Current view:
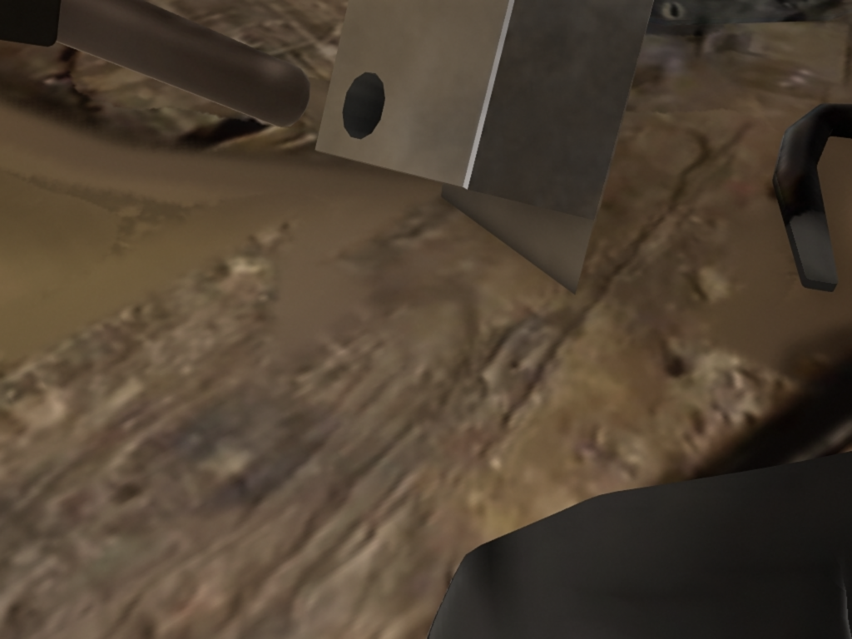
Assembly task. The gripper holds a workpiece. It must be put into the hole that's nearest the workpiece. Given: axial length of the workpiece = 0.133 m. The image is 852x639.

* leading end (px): [303, 102]
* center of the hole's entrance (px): [363, 105]
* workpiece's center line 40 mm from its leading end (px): [105, 27]
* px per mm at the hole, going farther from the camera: 3.0
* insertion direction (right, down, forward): [0.71, 0.07, 0.70]
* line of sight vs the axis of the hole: 51.7°
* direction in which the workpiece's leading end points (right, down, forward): [0.78, 0.20, 0.59]
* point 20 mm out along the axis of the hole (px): [285, 82]
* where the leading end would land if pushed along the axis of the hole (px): [364, 120]

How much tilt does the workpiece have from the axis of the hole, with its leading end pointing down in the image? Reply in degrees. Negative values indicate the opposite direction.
4.4

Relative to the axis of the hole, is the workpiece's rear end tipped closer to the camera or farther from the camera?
farther

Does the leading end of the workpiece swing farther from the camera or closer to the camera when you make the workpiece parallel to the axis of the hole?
farther

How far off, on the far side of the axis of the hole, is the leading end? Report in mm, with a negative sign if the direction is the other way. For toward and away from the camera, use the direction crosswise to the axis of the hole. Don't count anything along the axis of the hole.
-1.6
